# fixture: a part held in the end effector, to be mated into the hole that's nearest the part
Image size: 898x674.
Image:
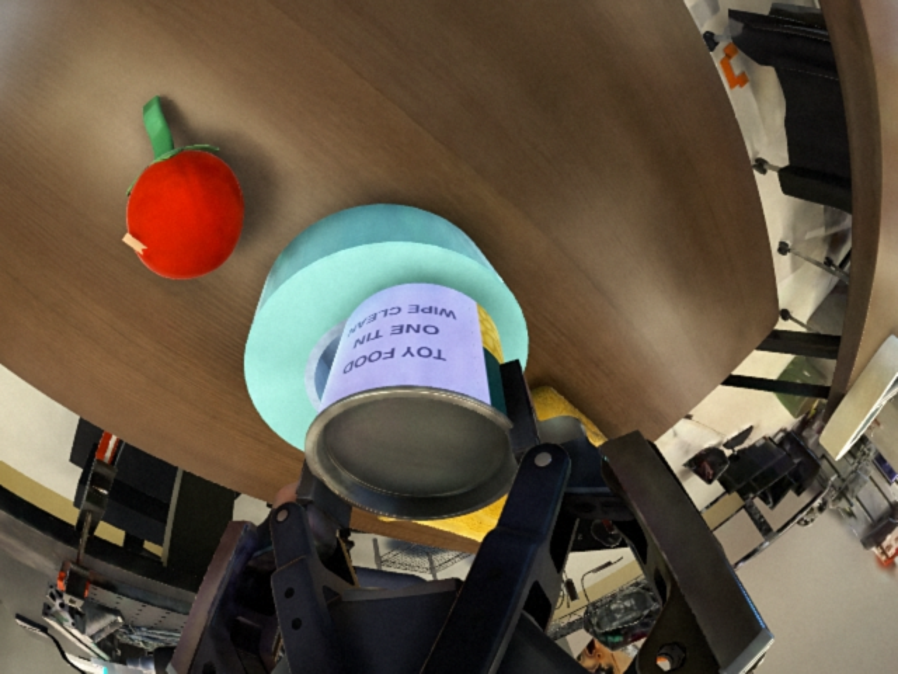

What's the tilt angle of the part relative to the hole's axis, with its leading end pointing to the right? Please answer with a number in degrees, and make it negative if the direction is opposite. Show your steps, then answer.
Leading end at (420, 353)
50 mm back along its center line: (415, 453)
If it were straight, that would be at (450, 451)
The difference has a component of 34.9 px to the left
At about 3.25 px/mm, that's 34.9 / 3.25 = 10.7 mm
Its rear end leans asin(10.7 / 50) = 12° that way, so its leading end points to the right
Final answer: +12
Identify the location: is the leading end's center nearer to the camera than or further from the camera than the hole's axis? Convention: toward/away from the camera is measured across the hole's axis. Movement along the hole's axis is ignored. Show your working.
Leading end at (420, 353), hole at (391, 380)
Gap along the axis ≈ 7.9 mm
Pushed straight in, it lands at (417, 341)
Its miss has a component of 32.4 px nearer to the camera
Scale that way ≈ 1.79 px/mm
Offset = 32.4 / 1.79 = 18.1 mm
Final answer: Nearer
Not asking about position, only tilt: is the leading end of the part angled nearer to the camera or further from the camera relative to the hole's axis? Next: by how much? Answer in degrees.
2° further
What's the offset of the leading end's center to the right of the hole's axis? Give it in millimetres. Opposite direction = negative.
+14.8
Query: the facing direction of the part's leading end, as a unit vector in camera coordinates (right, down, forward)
[-0.02, -0.58, 0.81]
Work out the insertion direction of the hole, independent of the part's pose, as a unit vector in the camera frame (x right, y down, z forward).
[-0.24, -0.58, 0.78]
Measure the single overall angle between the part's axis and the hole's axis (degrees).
13
